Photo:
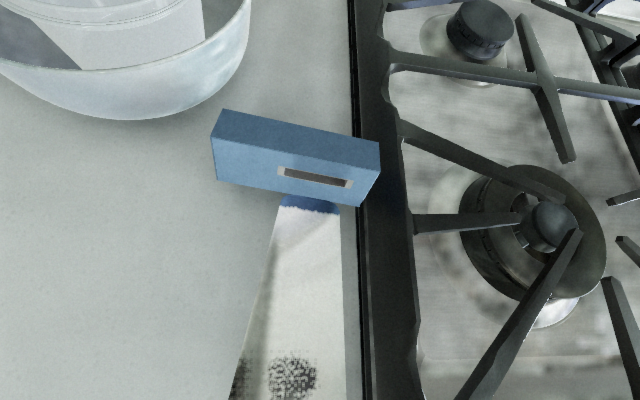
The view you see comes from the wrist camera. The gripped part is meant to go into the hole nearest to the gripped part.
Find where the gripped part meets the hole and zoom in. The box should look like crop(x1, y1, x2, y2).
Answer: crop(160, 90, 470, 400)
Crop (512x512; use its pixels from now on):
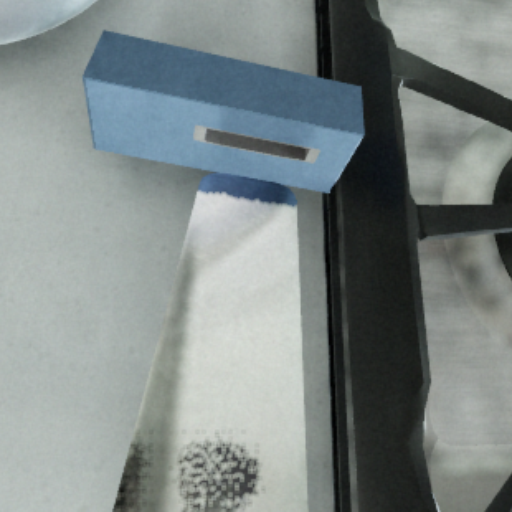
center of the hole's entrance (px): (256, 145)
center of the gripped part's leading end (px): (249, 179)
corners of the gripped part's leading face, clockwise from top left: (212, 170), (287, 184), (286, 187), (211, 173)
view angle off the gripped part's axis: 38 degrees
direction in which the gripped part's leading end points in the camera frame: [0.04, -0.62, 0.78]
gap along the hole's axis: 14.5 mm
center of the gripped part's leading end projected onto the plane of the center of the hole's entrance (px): (254, 144)

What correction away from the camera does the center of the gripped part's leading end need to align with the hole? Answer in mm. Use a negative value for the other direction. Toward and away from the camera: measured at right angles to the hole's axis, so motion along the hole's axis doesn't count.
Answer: 0.2

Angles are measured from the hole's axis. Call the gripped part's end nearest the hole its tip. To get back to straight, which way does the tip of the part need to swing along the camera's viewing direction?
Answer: Toward the camera

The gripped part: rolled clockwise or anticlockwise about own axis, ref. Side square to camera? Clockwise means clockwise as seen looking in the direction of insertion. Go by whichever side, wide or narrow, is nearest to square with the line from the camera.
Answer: clockwise

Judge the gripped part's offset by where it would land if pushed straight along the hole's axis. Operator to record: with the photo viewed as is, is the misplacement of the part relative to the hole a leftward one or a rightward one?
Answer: Leftward

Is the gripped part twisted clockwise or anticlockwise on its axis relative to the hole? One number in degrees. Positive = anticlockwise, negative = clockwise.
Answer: 1
